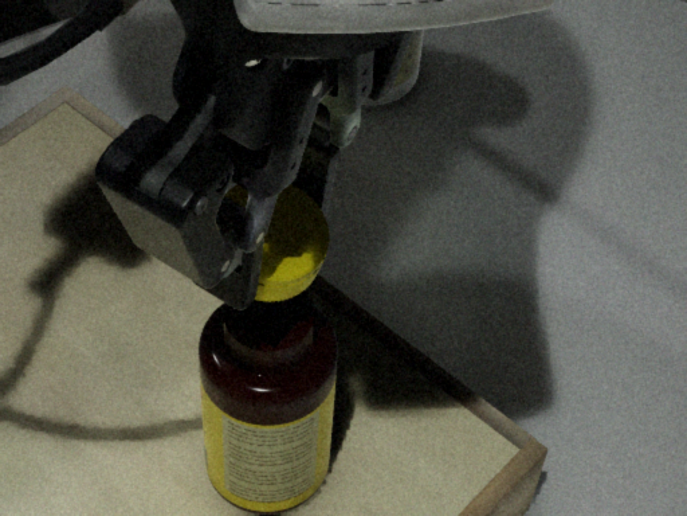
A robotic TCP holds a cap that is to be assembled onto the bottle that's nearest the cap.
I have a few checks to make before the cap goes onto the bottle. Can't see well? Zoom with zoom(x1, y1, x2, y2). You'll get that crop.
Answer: zoom(140, 180, 390, 430)
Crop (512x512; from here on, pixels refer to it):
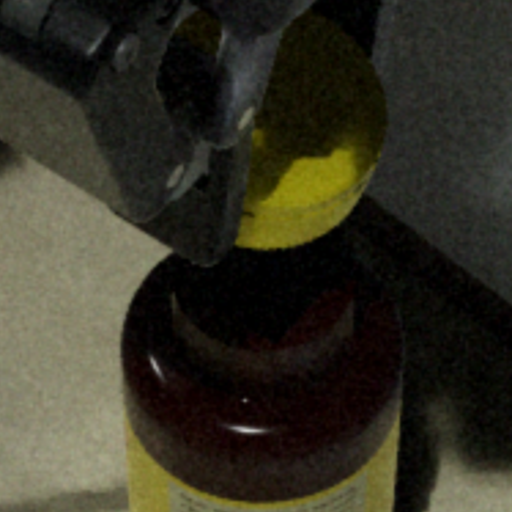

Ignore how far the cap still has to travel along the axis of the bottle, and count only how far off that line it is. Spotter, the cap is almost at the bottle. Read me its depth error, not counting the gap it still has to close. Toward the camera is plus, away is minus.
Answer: -3 mm

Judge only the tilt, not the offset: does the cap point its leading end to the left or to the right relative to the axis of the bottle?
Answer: Left

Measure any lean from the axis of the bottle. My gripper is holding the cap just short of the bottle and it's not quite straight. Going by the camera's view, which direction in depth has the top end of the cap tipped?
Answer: Toward the camera
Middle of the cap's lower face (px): (251, 141)
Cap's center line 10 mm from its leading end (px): (265, 111)
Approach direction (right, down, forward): [-0.05, 0.61, 0.79]
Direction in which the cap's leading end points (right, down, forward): [-0.28, 0.49, 0.83]
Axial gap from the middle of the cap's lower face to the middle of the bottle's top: 0.033 m
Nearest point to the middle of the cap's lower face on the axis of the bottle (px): (265, 156)
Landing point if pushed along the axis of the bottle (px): (250, 258)
